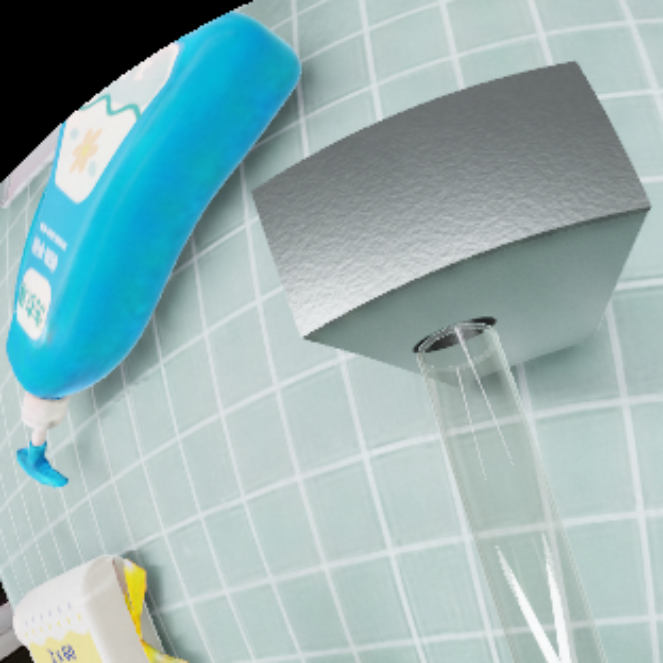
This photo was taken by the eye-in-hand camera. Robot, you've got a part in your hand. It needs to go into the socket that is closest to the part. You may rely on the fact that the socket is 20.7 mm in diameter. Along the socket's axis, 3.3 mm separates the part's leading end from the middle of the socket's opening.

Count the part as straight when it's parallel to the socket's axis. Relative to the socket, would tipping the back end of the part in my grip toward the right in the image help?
Yes

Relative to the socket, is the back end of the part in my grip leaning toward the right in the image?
No

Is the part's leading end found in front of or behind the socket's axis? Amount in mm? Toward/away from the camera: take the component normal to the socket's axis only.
Hard to tell from this view: probably between 9.0 mm in front and 1.0 mm behind. A closer look or another angle would help.

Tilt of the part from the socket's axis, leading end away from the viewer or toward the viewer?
Away

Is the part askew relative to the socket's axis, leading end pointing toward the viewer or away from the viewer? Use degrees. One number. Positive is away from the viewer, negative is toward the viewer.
19
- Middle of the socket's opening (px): (454, 335)
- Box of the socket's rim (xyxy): [412, 317, 496, 353]
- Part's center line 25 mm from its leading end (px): (487, 436)
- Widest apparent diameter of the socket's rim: 89 px
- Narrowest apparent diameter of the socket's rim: 20 px
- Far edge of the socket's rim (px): (457, 343)
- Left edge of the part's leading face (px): (417, 361)
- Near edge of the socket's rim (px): (450, 325)
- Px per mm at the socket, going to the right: 4.3
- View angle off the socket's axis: 76 degrees
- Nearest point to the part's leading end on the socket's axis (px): (459, 347)
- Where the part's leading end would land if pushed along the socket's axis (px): (452, 334)
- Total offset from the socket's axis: 1.6 mm
